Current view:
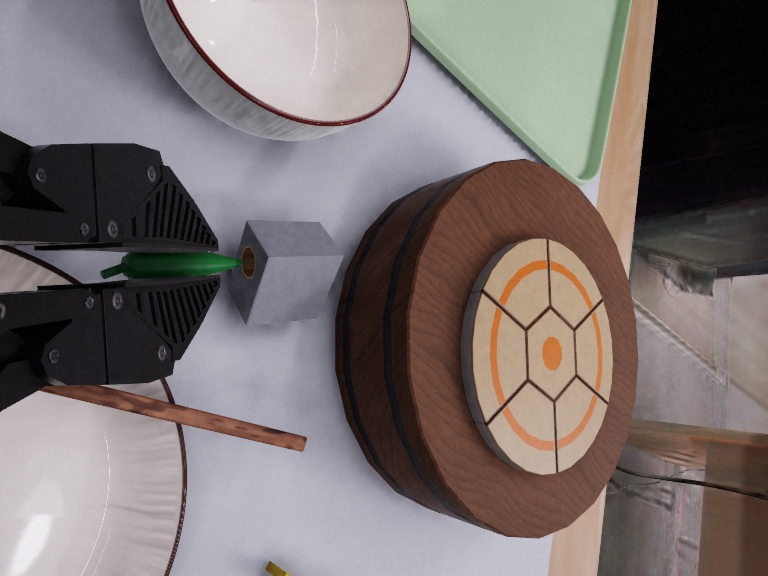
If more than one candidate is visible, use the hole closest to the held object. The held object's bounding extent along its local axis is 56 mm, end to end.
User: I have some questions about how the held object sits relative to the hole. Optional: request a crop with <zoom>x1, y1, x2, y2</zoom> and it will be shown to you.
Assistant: <zoom>130, 180, 280, 330</zoom>
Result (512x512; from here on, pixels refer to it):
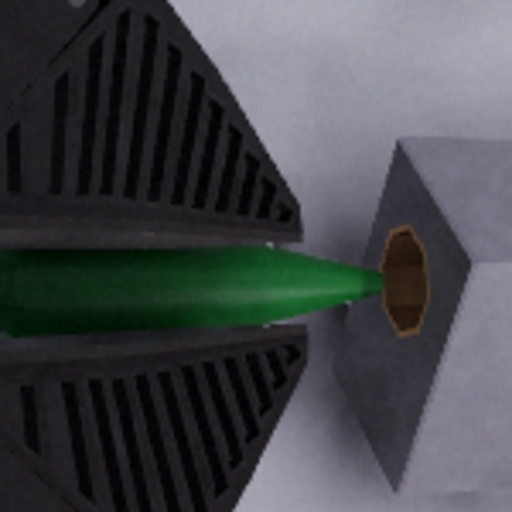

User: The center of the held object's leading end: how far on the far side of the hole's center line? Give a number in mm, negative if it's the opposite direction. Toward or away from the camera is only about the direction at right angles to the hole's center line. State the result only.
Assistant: -0.6

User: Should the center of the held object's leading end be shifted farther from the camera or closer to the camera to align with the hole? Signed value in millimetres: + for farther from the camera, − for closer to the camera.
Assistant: 0.6
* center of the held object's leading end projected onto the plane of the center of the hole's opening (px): [406, 281]
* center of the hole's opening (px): [404, 281]
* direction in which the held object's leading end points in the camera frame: [0.68, -0.06, 0.73]
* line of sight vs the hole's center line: 66°
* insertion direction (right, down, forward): [0.78, -0.06, 0.62]
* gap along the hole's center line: 3.6 mm

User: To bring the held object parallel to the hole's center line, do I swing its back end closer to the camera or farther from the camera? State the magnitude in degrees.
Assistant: farther, 8°
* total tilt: 8°
